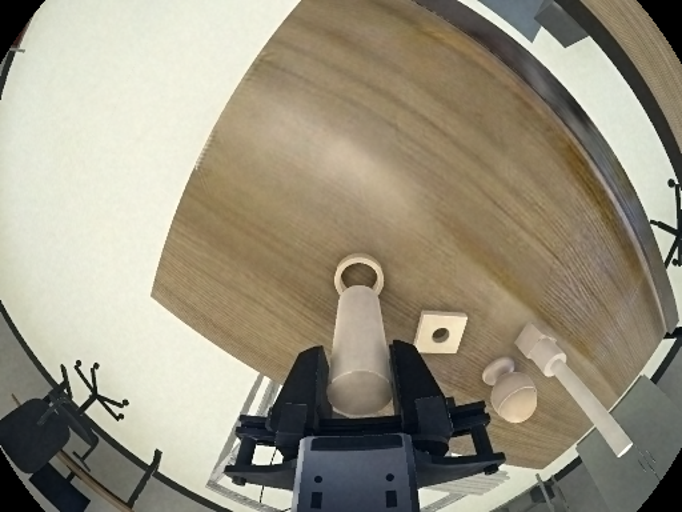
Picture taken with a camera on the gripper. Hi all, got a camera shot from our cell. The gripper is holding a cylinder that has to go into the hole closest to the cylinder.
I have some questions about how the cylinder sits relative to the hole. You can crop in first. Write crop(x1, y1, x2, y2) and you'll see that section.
crop(280, 200, 500, 420)
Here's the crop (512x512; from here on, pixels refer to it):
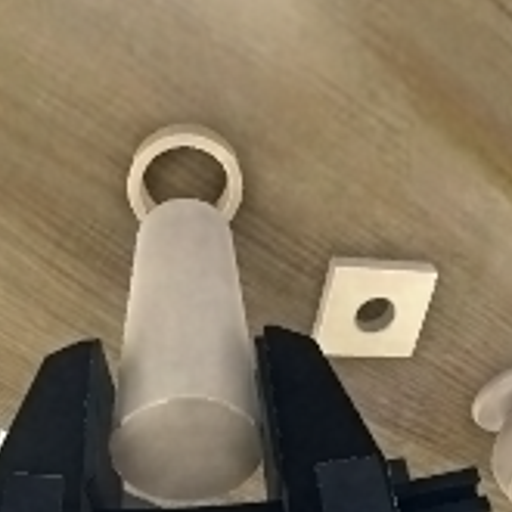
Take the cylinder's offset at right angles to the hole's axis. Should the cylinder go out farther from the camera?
No
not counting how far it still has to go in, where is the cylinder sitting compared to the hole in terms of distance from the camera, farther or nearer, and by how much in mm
farther, 4.0 mm
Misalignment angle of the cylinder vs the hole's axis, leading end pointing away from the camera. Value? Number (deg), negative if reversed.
0
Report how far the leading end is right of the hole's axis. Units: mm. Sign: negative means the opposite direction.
-0.1
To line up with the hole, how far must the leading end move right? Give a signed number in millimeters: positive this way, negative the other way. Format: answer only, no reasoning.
0.1
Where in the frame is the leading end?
(184, 241)
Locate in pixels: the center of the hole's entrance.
(185, 190)
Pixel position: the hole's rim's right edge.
(231, 190)
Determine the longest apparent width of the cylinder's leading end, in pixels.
94 px
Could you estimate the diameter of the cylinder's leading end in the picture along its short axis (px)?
83 px
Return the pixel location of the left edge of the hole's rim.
(138, 189)
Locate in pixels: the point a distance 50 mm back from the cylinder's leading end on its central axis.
(186, 334)
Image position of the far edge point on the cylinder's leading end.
(183, 281)
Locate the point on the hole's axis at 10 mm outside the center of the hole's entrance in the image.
(185, 201)
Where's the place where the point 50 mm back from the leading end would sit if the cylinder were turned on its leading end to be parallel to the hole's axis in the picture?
(183, 333)
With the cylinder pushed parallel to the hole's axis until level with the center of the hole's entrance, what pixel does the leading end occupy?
(184, 200)
